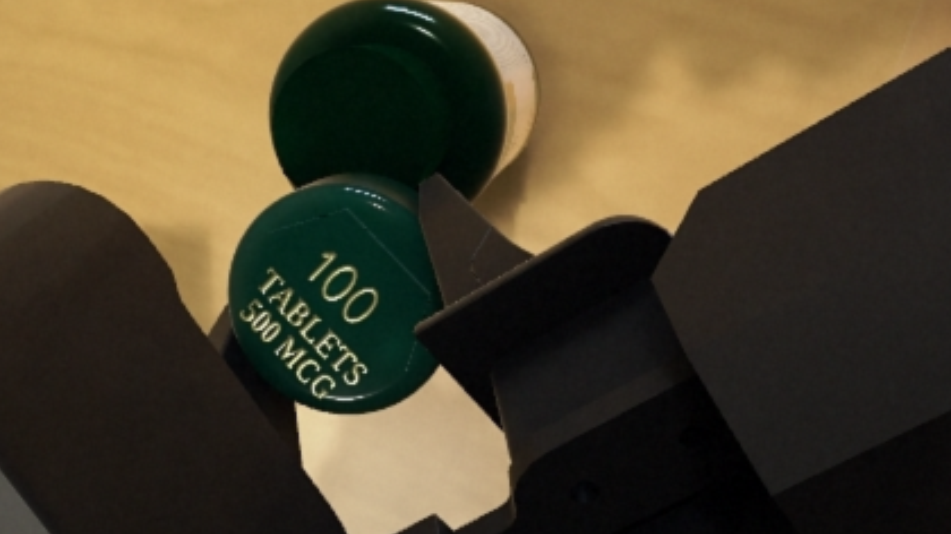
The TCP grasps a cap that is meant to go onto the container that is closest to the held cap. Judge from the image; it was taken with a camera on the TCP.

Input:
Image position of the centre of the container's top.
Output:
[351, 130]
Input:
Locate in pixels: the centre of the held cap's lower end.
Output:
[360, 278]
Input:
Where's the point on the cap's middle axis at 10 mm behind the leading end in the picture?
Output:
[347, 292]
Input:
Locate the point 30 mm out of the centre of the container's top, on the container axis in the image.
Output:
[301, 149]
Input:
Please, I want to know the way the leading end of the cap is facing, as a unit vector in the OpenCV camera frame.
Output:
[0.24, -0.11, 0.96]
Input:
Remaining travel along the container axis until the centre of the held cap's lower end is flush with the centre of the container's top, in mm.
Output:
4.5 mm
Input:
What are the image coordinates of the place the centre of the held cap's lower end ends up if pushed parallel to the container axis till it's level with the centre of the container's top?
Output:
[366, 273]
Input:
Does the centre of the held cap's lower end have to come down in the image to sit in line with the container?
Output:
No
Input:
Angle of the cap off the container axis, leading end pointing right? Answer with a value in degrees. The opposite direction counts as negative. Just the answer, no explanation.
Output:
-1
